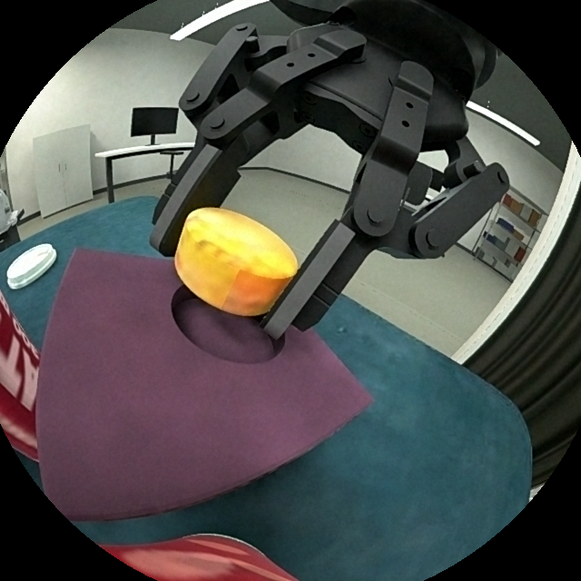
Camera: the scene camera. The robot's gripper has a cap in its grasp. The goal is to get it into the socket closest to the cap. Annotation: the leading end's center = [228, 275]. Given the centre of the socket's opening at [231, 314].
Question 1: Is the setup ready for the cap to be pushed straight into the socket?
No. Swing the cap's back end 2° left and 8° away from the camera, pivoting on its leading end. Move the cap 6.5 mm right and 3.3 mm towards the camera. Then push it straight in.

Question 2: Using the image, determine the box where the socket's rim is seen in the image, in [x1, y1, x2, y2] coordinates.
[170, 279, 285, 363]

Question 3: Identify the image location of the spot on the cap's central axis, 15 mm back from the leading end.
[246, 239]

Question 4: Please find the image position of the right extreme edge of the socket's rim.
[285, 337]

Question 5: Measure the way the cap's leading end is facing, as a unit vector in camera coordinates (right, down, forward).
[-0.51, 0.71, 0.49]

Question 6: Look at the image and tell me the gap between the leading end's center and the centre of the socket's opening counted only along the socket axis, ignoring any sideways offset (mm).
12.4 mm

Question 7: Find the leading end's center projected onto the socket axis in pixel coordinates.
[243, 286]

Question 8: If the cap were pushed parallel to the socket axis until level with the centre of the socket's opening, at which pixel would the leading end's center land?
[217, 303]

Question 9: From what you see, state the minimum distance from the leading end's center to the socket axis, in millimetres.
7.3 mm
